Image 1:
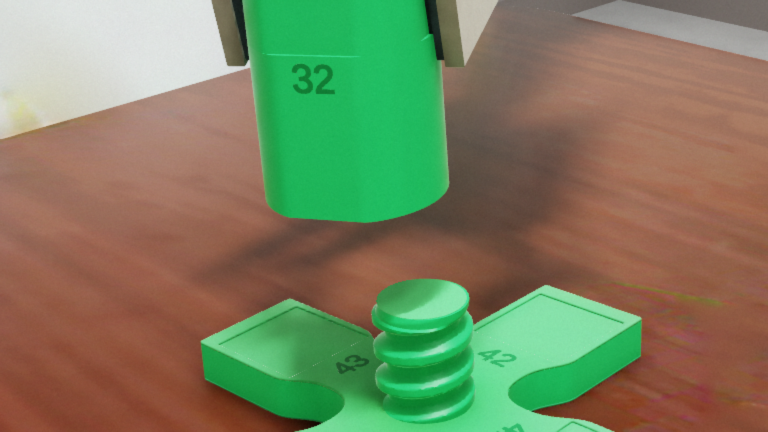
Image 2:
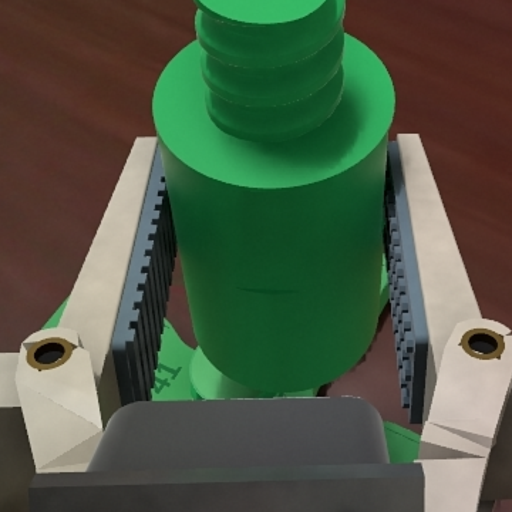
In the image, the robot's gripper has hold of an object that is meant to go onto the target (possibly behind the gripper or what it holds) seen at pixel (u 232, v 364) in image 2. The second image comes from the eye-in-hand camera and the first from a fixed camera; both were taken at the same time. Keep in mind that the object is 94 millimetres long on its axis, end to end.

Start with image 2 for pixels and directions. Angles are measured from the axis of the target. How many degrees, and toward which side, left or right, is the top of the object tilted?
2 degrees, right
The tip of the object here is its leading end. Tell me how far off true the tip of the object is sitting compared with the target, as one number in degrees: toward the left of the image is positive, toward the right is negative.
2°
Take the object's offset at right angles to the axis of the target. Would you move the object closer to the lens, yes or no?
No
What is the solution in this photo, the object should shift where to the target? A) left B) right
A
